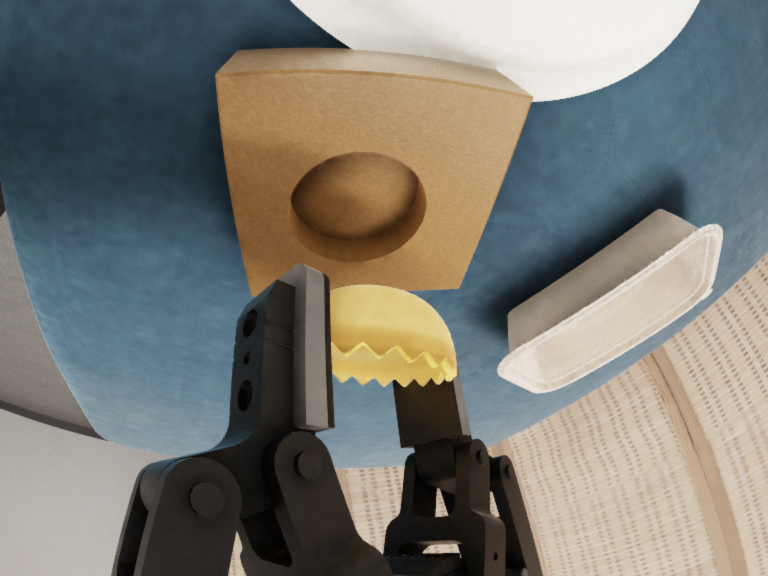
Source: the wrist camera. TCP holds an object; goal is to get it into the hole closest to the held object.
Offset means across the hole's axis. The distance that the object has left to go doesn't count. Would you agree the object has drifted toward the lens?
No
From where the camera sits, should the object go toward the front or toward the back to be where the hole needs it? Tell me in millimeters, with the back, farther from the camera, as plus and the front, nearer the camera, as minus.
-3 mm
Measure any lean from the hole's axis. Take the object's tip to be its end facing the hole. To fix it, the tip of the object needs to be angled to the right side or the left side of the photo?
It needs to be angled to the left side.
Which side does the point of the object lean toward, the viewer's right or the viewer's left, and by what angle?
The viewer's right, 14°
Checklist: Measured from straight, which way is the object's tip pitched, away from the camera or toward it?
The tip is pitched 15° toward the camera.
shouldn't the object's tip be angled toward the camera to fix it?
no
